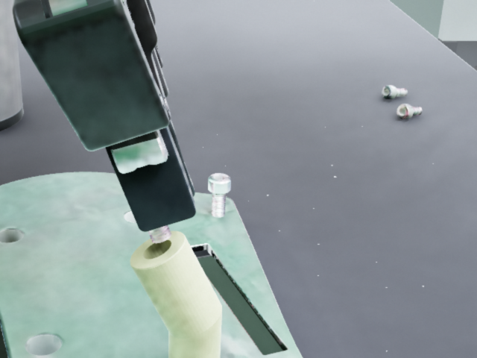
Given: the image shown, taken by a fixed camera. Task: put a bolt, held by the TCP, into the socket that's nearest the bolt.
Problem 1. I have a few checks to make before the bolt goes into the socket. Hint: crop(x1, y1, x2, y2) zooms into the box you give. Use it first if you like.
crop(120, 210, 220, 310)
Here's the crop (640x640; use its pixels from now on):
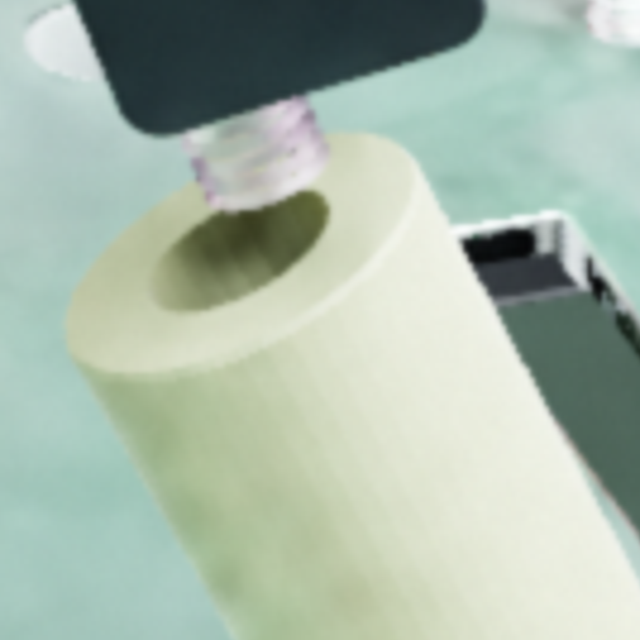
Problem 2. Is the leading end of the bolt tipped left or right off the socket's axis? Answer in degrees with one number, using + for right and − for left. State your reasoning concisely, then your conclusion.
Leading end at [267, 172]
10 mm back along its center line: [206, 29]
If it were straight, that would be at [192, 35]
The difference has a component of 15.6 px right
At about 17.42 px/mm, that's 15.6 / 17.42 = 0.9 mm
Its back end leans asin(0.9 / 10) = 5° that way, so its leading end points left
=> -5
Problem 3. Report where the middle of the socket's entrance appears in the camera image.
[238, 249]
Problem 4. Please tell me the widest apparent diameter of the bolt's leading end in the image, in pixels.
135 px
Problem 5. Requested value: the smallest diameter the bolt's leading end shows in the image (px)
60 px
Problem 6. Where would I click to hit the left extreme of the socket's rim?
[149, 298]
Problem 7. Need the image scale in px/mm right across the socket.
17.2
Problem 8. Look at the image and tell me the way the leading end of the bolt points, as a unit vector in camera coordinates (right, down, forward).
[0.31, 0.86, 0.41]
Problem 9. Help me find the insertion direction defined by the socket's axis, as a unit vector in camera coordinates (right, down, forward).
[0.39, 0.82, 0.41]
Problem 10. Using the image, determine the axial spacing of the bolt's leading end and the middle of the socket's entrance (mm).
3.3 mm
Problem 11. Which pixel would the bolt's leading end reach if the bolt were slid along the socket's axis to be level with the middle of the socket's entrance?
[291, 217]
